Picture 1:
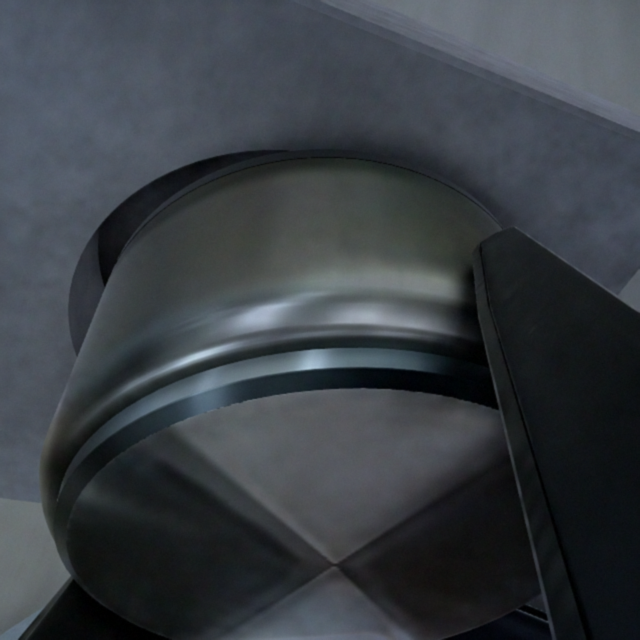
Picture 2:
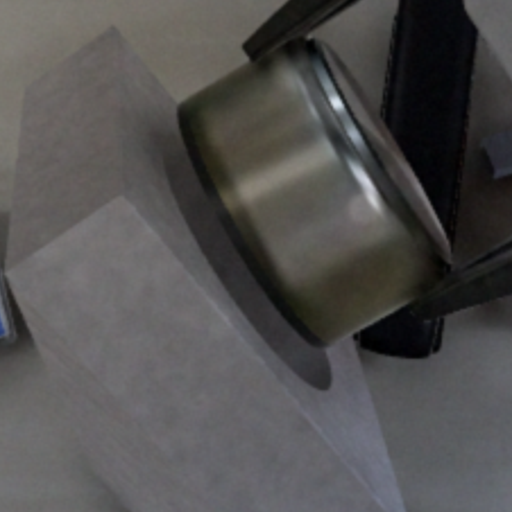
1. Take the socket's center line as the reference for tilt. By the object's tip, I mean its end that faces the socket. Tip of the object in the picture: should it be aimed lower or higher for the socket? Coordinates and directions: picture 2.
lower
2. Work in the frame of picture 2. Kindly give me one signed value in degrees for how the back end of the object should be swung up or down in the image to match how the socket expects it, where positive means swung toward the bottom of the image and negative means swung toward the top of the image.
-4°
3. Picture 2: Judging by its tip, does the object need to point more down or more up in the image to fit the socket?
down
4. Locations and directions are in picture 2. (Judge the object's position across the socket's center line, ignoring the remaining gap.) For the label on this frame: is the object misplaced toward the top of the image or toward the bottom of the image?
Top
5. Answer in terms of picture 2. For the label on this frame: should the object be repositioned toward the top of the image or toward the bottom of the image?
Bottom
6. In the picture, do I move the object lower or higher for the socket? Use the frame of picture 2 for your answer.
Move it lower in the picture.
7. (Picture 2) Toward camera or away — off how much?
2 mm away from the camera.
